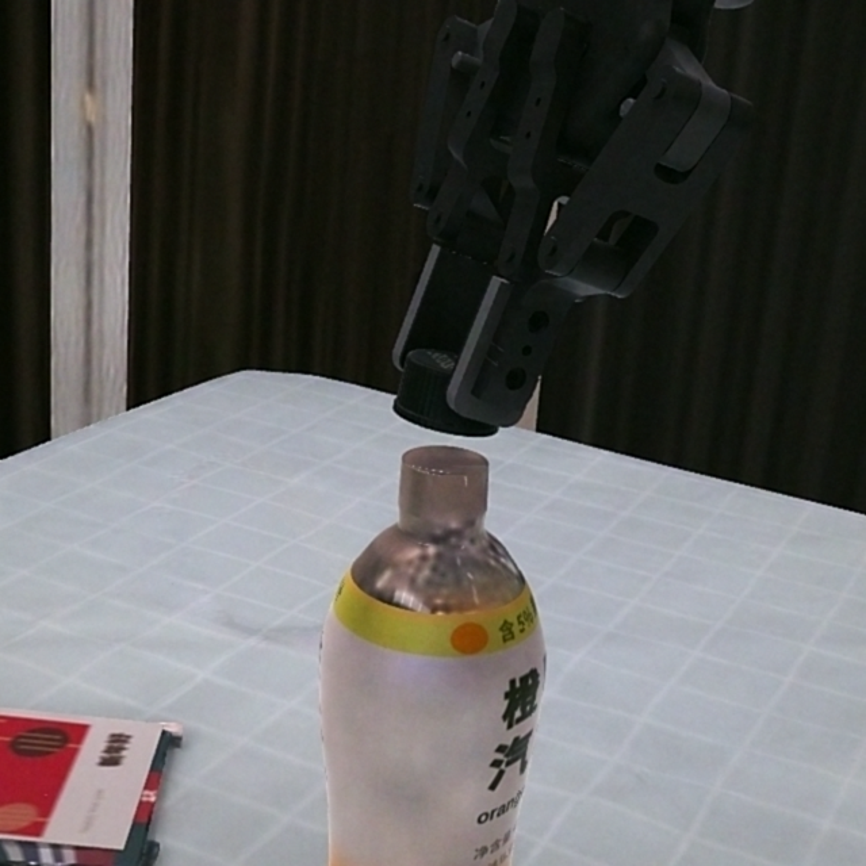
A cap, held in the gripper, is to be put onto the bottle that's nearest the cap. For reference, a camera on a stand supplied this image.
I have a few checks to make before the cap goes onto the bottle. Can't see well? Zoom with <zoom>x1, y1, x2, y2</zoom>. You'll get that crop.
<zoom>360, 370, 520, 530</zoom>
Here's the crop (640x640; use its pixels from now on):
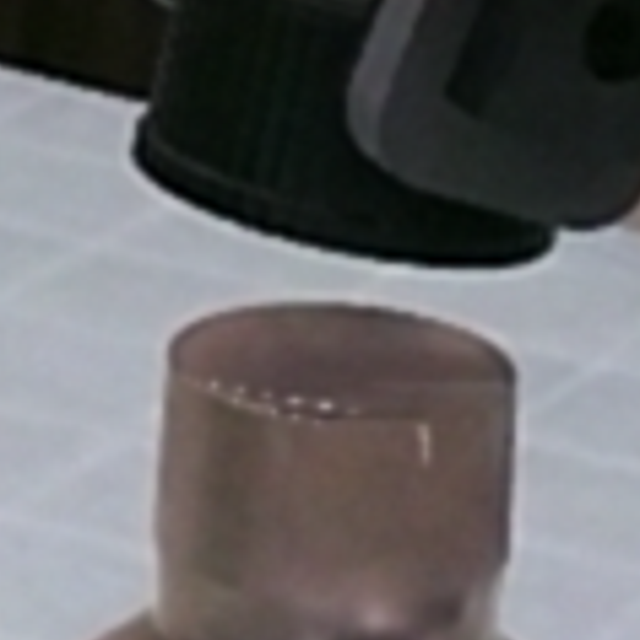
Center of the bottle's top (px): x=342, y=363
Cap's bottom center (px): x=342, y=199
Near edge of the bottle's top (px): x=337, y=426
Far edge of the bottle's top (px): x=347, y=302
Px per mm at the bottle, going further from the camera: 5.0
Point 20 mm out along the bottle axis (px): x=363, y=97
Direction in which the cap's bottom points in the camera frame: [-0.21, 0.94, 0.26]
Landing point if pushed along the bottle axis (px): x=330, y=353
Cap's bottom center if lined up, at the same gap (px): x=354, y=208

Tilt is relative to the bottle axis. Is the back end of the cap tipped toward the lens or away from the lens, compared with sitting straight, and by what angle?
Away from the lens, 5°

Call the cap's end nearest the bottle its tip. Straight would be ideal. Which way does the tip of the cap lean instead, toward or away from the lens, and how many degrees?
Toward the lens, 5°

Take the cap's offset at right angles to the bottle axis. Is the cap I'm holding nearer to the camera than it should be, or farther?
It's farther than it should be.

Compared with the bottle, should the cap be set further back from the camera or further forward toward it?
Further forward

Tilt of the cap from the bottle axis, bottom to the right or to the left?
Left

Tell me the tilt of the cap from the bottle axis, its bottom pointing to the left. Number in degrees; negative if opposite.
8
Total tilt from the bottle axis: 9°
